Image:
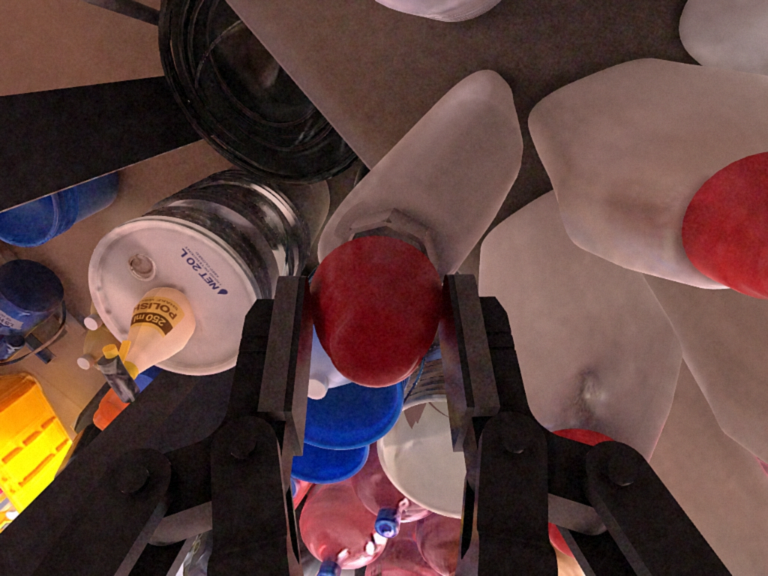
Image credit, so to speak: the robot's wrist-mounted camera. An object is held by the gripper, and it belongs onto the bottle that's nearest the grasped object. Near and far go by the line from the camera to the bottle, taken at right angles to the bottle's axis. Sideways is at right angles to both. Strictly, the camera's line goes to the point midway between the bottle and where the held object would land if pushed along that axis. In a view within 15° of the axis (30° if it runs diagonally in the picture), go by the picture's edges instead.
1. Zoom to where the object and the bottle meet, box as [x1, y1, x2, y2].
[280, 170, 490, 380]
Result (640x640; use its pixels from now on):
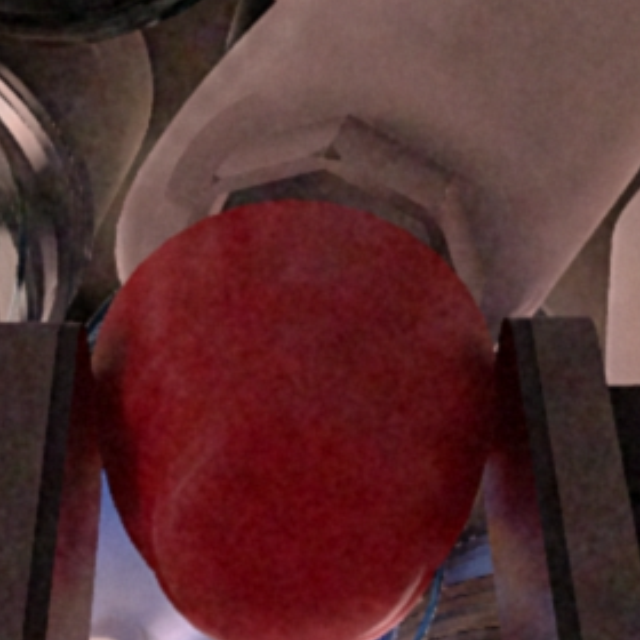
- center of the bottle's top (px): x=311, y=304
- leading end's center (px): x=294, y=393
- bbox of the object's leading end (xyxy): [90, 196, 496, 573]
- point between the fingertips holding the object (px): x=294, y=444
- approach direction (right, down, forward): [0.19, -0.43, 0.88]
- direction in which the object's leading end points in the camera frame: [-0.01, -0.36, 0.93]
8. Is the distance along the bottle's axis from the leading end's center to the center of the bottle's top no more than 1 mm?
no
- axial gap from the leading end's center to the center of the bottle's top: 8 mm
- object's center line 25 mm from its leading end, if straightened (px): x=223, y=548
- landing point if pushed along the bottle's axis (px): x=312, y=353
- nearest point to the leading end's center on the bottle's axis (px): x=292, y=342
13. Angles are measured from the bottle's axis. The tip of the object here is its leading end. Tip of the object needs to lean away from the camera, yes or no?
No
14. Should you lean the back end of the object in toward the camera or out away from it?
away
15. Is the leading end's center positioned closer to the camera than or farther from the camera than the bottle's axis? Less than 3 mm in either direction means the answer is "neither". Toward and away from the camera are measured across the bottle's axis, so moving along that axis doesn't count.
farther
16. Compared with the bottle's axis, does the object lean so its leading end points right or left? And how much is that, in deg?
left, 9°
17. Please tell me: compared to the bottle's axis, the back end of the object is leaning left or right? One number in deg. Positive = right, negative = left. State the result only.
+9
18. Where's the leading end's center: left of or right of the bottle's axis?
right
